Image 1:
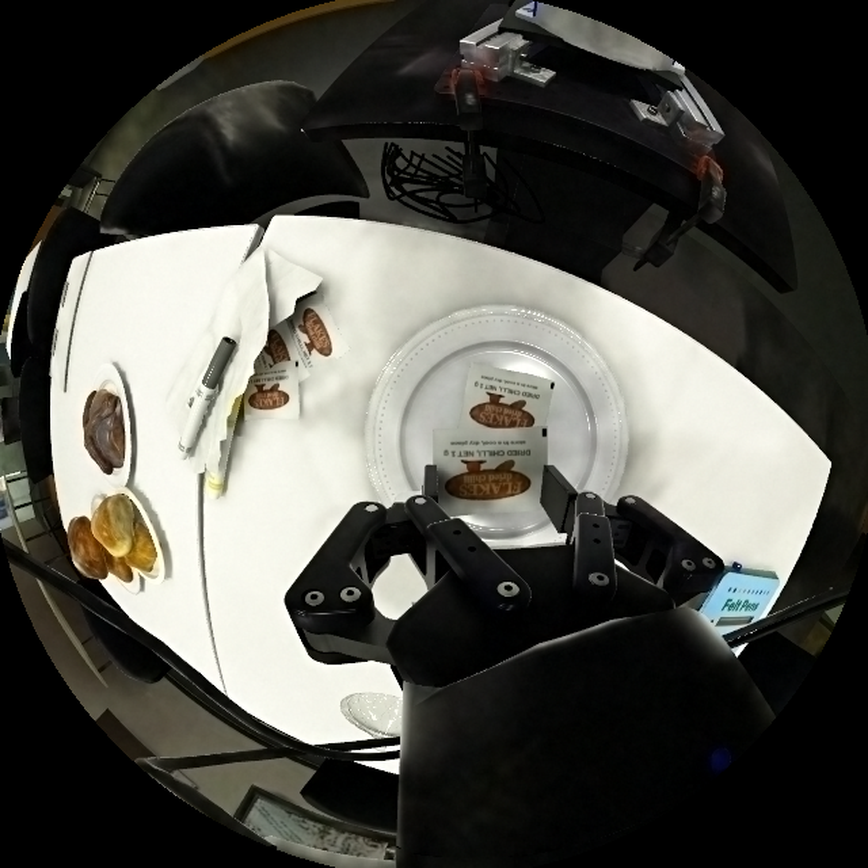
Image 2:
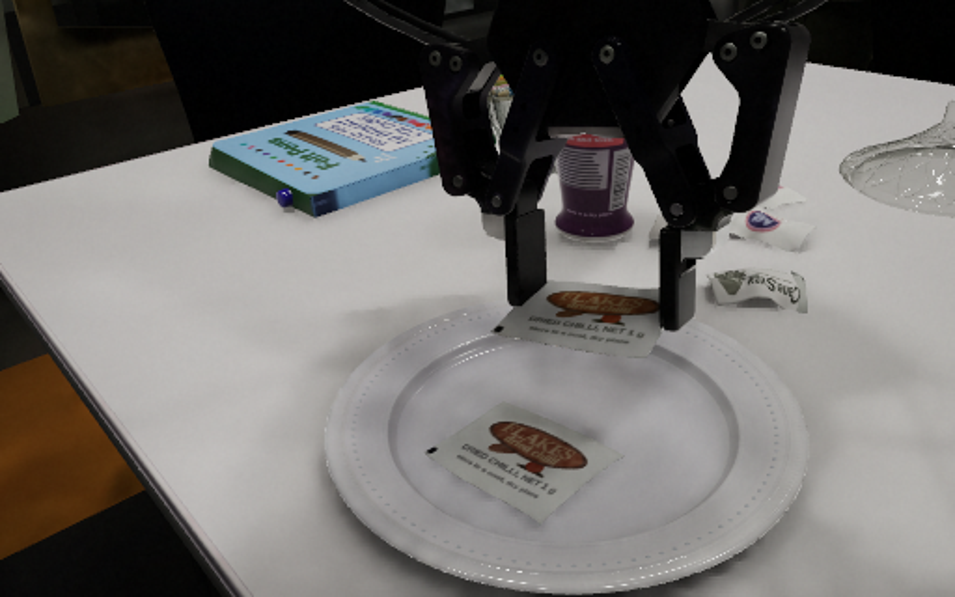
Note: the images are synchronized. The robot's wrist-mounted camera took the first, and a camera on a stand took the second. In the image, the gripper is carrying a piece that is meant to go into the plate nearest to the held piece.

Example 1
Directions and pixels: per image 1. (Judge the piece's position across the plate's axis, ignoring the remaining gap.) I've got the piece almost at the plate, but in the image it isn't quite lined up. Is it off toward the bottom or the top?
bottom
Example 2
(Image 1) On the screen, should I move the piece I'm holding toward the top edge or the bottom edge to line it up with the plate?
top
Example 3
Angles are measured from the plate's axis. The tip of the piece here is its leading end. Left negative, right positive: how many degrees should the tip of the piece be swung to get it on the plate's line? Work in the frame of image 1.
7°
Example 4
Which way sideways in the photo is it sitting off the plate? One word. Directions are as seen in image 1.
left
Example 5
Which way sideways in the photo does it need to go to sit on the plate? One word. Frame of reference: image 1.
right
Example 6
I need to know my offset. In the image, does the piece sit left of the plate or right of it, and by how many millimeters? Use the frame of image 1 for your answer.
Left of it, 10.0 mm
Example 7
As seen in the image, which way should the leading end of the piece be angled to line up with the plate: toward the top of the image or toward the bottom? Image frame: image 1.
top
